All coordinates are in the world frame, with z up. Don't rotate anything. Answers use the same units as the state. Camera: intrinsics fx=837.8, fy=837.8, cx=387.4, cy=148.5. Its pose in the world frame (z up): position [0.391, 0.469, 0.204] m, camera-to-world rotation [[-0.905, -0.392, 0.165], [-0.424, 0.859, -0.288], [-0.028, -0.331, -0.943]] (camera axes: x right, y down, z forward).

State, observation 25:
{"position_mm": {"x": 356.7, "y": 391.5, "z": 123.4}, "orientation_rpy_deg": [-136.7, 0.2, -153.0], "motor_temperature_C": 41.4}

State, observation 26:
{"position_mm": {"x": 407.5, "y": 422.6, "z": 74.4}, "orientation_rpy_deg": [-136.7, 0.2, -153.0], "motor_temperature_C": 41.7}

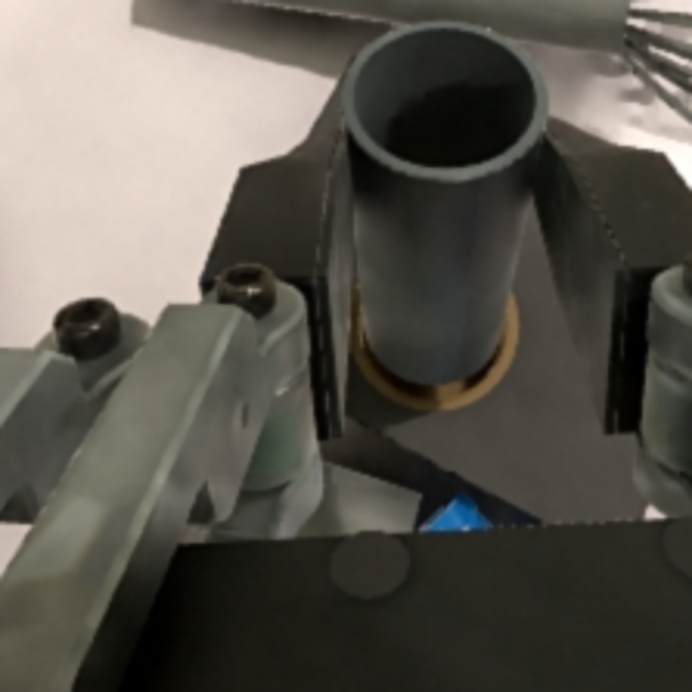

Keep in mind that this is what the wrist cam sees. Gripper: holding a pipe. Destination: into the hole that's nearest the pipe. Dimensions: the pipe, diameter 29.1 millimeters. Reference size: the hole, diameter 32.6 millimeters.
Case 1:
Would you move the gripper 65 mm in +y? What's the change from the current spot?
{"x": 0.0, "y": 65.0, "z": 0.0}
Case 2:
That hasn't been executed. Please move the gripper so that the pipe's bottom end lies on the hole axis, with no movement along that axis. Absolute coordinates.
{"x": 407.5, "y": 422.3, "z": 74.4}
